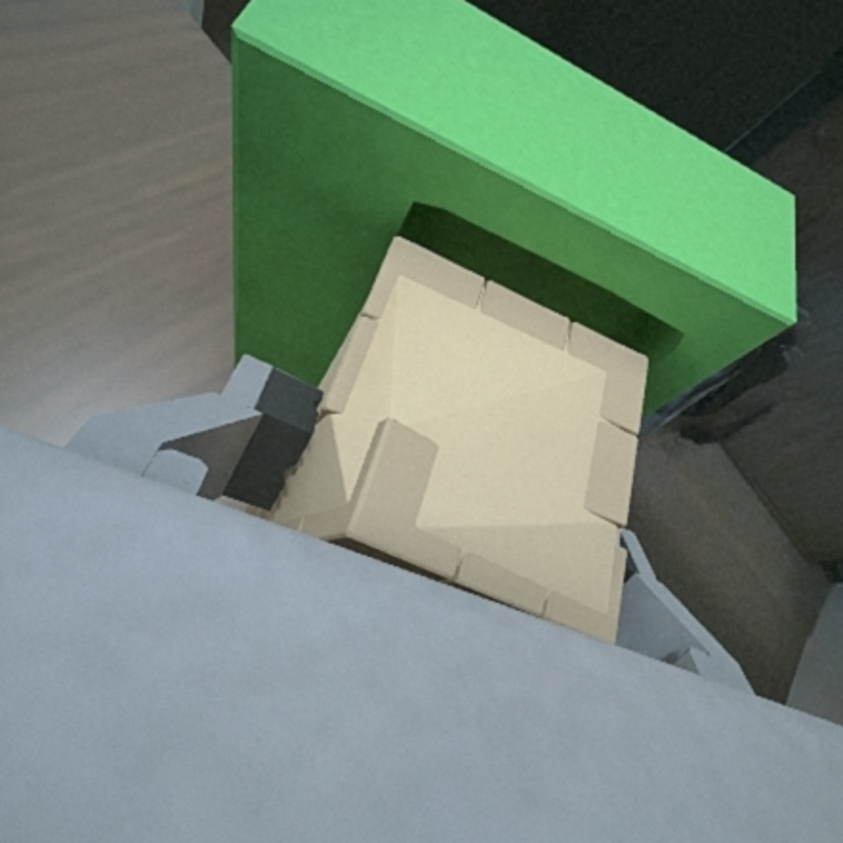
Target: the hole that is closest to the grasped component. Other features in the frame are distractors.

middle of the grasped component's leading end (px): (477, 362)
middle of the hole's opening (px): (498, 346)
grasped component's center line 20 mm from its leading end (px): (455, 438)
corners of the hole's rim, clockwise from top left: (407, 190), (697, 333), (553, 439), (349, 355)
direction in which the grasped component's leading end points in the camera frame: [0.23, -0.86, 0.45]
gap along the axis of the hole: 2.8 mm
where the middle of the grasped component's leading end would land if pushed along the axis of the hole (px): (480, 352)
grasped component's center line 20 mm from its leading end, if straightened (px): (455, 438)
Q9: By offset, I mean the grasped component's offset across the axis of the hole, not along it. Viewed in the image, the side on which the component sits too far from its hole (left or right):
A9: Left
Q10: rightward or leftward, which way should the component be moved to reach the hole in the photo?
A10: rightward
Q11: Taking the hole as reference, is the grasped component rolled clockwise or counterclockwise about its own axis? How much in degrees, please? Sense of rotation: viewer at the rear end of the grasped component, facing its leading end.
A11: 1° clockwise
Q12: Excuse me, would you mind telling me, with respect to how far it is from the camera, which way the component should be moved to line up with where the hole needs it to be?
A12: Nearer the camera
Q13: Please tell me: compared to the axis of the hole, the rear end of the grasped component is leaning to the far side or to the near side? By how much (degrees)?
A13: 1° to the far side
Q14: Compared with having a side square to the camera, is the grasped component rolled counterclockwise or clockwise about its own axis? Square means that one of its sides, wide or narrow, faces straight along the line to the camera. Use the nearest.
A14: clockwise
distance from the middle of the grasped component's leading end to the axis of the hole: 5.7 mm
